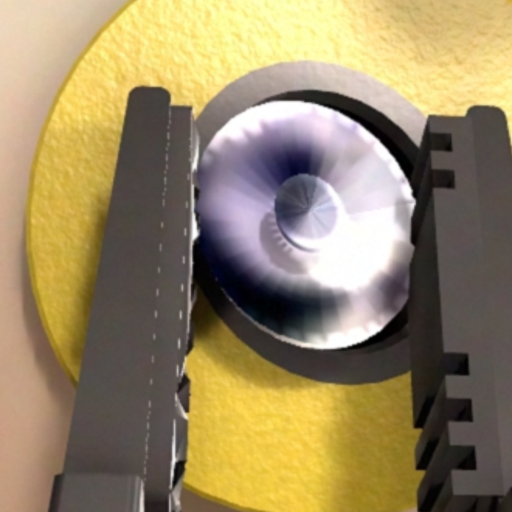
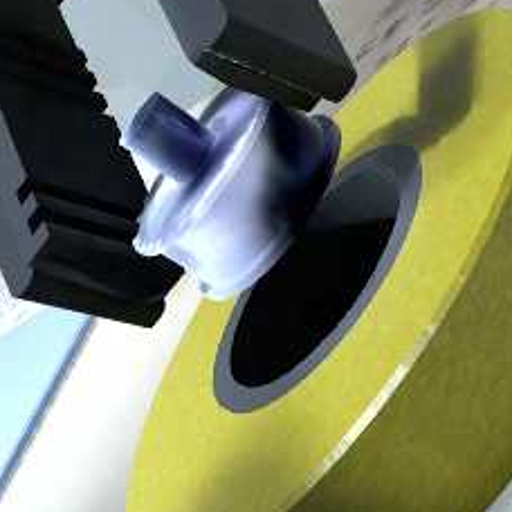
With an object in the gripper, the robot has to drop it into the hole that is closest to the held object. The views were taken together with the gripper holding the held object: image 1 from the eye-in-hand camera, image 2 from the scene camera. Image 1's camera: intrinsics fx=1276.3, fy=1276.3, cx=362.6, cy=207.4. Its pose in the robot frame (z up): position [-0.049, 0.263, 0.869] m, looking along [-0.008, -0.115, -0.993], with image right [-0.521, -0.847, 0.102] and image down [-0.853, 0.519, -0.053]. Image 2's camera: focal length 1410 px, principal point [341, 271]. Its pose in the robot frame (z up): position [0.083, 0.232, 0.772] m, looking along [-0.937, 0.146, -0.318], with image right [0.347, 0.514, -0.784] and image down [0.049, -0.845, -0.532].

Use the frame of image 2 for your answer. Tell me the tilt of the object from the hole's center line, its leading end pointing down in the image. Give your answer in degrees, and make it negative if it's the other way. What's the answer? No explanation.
-1
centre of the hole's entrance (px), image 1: [329, 222]
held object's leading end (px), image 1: [307, 234]
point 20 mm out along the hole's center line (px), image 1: [345, 213]
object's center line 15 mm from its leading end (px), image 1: [317, 225]
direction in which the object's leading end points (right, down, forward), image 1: [-0.10, 0.08, 0.99]
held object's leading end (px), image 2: [270, 209]
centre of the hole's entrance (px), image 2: [310, 275]
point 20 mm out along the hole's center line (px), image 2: [143, 163]
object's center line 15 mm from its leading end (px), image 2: [143, 124]
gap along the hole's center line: 7.1 mm
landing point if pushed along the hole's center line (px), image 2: [327, 248]
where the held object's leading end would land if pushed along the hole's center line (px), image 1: [303, 236]
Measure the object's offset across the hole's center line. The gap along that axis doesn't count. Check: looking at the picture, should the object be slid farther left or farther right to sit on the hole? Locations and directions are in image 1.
Farther right
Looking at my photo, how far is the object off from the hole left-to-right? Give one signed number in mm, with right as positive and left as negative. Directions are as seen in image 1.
-2.8 mm
